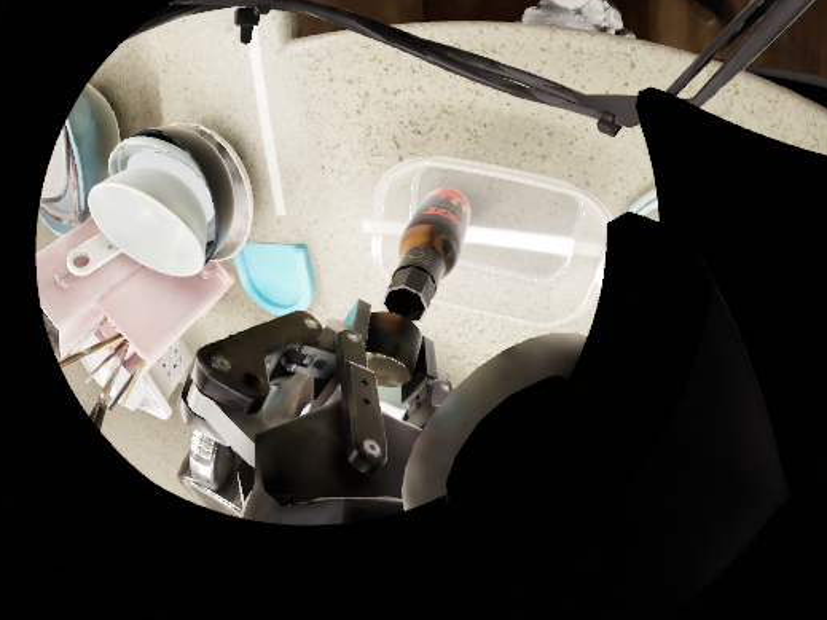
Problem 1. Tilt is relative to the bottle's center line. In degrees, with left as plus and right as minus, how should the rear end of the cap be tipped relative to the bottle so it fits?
+5.8°
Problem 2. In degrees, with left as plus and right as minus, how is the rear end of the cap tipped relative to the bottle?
-5.8°
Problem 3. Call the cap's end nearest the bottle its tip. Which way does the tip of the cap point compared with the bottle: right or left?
Left
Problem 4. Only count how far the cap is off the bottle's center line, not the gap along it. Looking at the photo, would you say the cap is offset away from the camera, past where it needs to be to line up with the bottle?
No
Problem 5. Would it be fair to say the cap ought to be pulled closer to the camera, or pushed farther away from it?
pushed
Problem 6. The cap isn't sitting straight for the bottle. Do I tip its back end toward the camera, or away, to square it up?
Toward
